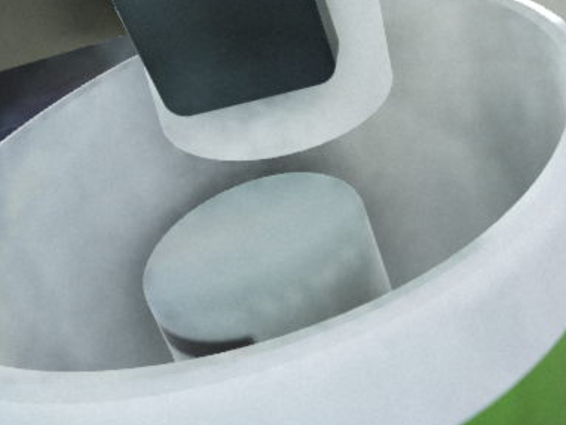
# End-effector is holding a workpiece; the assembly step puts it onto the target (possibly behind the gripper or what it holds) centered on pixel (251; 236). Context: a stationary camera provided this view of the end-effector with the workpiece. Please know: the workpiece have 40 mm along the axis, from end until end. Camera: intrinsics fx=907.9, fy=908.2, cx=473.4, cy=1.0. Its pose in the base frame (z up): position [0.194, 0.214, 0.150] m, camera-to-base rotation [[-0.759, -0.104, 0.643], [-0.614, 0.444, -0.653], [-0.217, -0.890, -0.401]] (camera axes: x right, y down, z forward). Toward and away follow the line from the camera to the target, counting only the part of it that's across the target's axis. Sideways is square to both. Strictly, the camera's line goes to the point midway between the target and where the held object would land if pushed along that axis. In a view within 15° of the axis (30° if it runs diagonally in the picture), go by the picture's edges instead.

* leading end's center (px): [278, 95]
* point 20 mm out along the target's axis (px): [207, 126]
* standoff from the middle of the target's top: 19 mm
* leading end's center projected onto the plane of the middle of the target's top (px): [315, 199]
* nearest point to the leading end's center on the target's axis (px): [209, 130]

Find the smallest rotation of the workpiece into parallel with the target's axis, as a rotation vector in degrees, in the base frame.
[-4, 5, 0]

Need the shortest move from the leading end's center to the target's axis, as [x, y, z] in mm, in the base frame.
[2.9, 10.9, 0.0]

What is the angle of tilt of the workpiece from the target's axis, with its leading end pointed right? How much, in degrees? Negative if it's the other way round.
-6

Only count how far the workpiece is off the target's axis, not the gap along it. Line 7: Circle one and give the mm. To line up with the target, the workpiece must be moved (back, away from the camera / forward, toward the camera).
Forward, toward the camera, 3 mm

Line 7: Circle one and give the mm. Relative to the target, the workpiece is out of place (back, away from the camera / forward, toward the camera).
Back, away from the camera, 3 mm

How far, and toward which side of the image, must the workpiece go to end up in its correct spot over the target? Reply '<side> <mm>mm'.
left 11mm

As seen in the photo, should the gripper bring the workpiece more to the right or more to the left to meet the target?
It should bring it more to the left.

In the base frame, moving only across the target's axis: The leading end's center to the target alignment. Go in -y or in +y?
+y

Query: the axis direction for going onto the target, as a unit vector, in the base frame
[0.00, 0.00, -1.00]
